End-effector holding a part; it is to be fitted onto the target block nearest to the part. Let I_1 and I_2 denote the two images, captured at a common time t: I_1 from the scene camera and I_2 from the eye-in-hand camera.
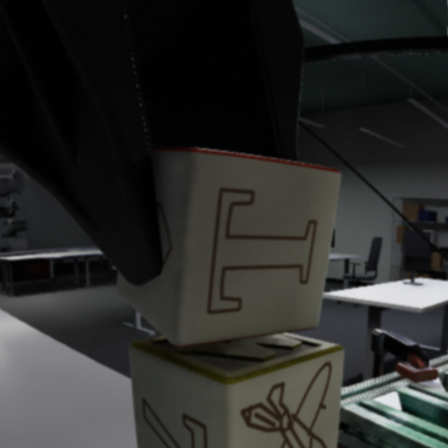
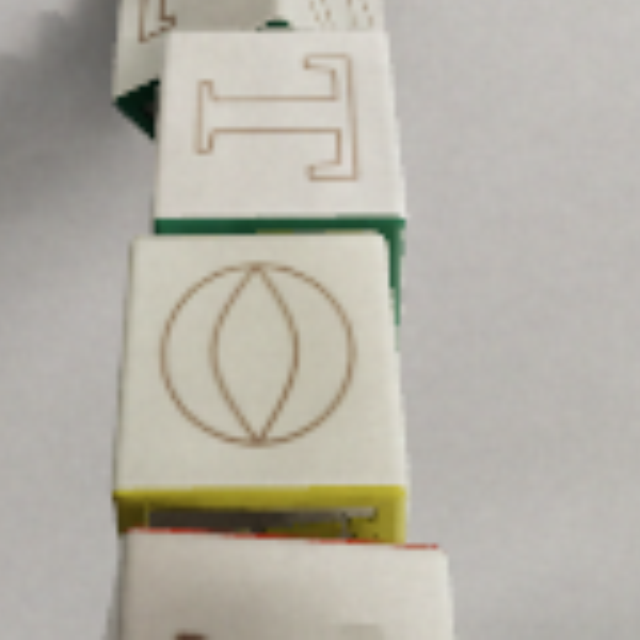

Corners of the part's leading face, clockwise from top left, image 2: [123, 521], [449, 540], [387, 637], [104, 622]
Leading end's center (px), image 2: [265, 584]
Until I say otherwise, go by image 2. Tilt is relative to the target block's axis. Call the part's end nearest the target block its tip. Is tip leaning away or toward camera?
toward
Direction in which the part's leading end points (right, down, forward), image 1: [-0.12, 0.94, 0.32]
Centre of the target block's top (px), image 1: [235, 343]
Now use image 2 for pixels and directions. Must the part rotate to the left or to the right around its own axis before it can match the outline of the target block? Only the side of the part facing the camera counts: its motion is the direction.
Left
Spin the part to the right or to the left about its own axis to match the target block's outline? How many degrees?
9° left
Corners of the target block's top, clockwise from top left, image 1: [125, 341], [240, 320], [348, 345], [227, 382]
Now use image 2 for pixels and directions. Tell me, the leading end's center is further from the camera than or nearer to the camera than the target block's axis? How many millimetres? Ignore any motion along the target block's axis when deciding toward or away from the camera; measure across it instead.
7.4 mm nearer
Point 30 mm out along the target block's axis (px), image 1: [237, 179]
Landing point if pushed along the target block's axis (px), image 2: [264, 532]
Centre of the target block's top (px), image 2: [263, 569]
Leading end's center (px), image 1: [212, 311]
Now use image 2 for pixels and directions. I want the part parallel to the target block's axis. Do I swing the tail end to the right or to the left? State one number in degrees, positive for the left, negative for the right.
-1
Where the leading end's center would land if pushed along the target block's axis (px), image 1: [212, 336]
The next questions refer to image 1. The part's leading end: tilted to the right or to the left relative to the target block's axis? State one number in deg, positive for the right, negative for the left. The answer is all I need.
-5
